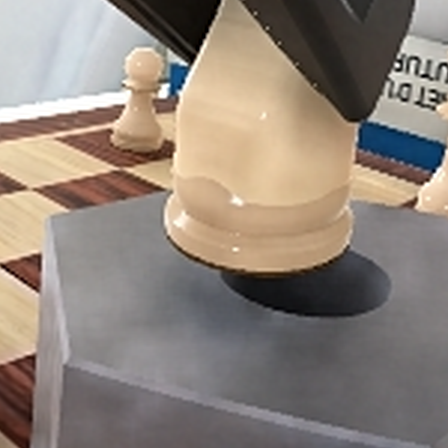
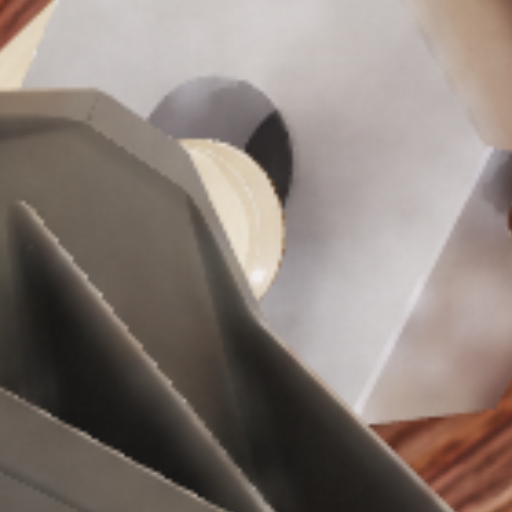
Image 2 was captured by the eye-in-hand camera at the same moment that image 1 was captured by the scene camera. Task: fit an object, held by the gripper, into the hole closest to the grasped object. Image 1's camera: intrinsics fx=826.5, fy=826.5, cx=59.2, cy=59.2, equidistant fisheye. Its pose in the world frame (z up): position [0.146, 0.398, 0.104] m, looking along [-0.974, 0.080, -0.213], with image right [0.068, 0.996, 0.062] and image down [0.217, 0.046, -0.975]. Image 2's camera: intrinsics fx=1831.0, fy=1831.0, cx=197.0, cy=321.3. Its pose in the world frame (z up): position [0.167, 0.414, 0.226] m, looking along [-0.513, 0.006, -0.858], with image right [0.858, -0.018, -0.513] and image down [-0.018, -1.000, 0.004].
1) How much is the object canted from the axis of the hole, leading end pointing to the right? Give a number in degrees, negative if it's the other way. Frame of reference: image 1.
3.1

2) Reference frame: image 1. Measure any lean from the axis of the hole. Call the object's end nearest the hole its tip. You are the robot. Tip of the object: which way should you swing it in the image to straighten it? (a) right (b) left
b

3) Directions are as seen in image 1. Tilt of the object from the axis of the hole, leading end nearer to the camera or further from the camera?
further

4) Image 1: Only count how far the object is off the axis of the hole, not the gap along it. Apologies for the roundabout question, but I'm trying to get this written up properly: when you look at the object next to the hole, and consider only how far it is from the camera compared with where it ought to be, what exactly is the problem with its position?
It's too close to the camera

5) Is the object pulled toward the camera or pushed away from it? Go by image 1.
pulled

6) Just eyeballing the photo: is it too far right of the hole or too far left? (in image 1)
It's too far left.

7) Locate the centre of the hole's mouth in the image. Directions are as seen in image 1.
(305, 273)

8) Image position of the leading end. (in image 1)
(257, 232)

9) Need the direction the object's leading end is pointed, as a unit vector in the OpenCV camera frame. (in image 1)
[0.01, 0.97, 0.25]

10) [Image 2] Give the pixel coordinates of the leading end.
(204, 231)

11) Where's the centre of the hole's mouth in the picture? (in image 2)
(211, 167)

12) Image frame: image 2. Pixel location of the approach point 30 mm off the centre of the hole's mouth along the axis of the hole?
(36, 143)

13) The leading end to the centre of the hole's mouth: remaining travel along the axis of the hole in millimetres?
5.9 mm

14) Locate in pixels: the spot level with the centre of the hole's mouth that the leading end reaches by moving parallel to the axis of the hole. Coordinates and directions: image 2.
(234, 234)

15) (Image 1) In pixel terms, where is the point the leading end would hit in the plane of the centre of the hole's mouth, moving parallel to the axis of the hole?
(249, 286)
